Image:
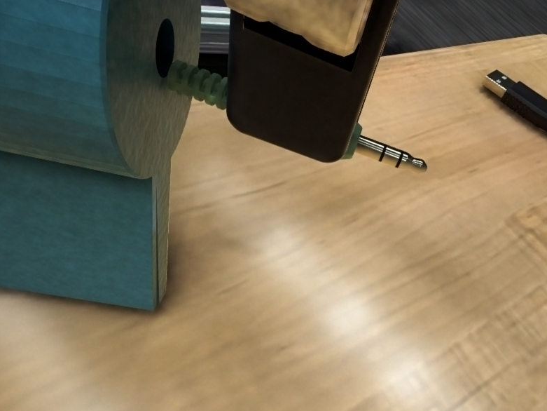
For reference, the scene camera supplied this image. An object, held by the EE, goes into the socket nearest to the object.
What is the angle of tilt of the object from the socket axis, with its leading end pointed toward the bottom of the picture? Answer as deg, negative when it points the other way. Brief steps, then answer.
Leading end at (174, 74)
50 mm back along its center line: (421, 167)
If it were straight, that would be at (425, 136)
The difference has a component of 29.2 px toward the bottom of the picture
At about 5.1 px/mm, that's 29.2 / 5.1 = 5.7 mm
Its rear end leans asin(5.7 / 50) = 7° that way, so its leading end points toward the top of the picture
=> -7

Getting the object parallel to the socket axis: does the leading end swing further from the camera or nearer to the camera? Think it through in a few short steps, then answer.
If it were straight, the object would be seen about 74° from end-on
It's seen about 68° from end-on
Its rear end leans 74 - 68 = 6° nearer to the camera, so its leading end points further from the camera
=> Nearer

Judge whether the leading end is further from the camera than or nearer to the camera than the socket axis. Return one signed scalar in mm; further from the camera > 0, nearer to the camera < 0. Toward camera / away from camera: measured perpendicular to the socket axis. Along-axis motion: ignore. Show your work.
Leading end at (174, 74), socket at (165, 48)
Gap along the axis ≈ 1.2 mm
Pushed straight in, it lands at (167, 73)
Its miss has a component of 4.3 px further from the camera
Scale that way ≈ 1.83 px/mm
Offset = 4.3 / 1.83 = 2.3 mm
=> +2.3
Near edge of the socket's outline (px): (155, 45)
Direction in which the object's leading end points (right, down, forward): [-0.94, -0.33, -0.09]
